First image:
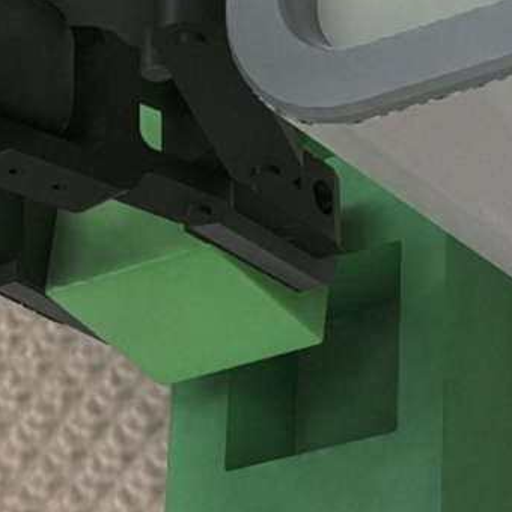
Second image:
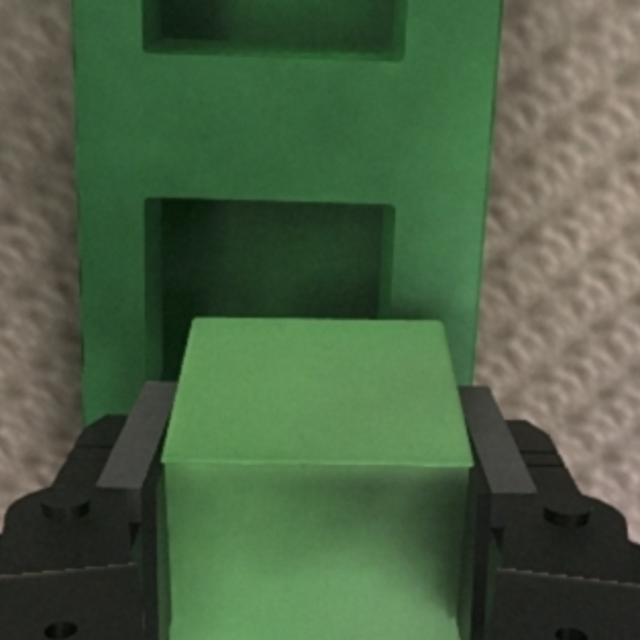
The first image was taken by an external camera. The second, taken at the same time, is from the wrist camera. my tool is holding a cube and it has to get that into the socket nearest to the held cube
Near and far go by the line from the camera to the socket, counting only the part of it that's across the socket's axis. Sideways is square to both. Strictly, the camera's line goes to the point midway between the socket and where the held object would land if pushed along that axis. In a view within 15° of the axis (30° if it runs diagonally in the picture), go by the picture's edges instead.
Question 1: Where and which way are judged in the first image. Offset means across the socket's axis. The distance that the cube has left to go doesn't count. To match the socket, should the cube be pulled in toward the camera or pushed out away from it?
Pulled in
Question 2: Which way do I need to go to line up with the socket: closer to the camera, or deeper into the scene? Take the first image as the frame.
Closer to the camera.
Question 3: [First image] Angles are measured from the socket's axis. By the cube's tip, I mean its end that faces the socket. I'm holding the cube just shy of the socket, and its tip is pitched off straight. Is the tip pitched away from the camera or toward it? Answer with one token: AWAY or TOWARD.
TOWARD
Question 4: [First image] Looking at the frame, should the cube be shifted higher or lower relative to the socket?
Lower
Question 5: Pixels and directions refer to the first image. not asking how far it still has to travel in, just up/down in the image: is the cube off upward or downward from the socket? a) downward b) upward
b
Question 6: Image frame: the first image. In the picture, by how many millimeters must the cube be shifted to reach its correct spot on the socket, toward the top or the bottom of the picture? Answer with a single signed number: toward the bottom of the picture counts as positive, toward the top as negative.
+5.4 mm
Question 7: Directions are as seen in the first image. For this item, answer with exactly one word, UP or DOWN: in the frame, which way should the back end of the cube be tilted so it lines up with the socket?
DOWN
